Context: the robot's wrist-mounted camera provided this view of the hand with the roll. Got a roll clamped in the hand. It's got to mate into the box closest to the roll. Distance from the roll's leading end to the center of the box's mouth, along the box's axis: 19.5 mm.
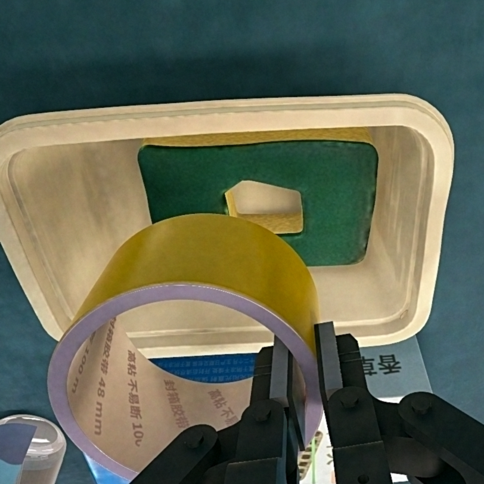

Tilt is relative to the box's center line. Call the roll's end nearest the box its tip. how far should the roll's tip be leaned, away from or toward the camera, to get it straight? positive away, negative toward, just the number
-9°
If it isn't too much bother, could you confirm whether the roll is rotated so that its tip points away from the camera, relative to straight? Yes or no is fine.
Yes
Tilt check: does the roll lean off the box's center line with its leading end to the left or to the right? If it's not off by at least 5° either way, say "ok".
ok
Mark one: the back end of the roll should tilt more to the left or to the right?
right
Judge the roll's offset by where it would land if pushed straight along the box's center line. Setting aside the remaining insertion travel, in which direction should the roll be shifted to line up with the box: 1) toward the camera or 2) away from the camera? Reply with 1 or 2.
1
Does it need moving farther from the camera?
No.
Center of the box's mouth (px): (229,253)
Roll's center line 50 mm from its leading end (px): (192,395)
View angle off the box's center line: 37°
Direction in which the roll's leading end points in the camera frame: [-0.02, -0.47, 0.88]
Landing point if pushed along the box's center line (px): (216,281)
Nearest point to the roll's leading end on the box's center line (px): (226,282)
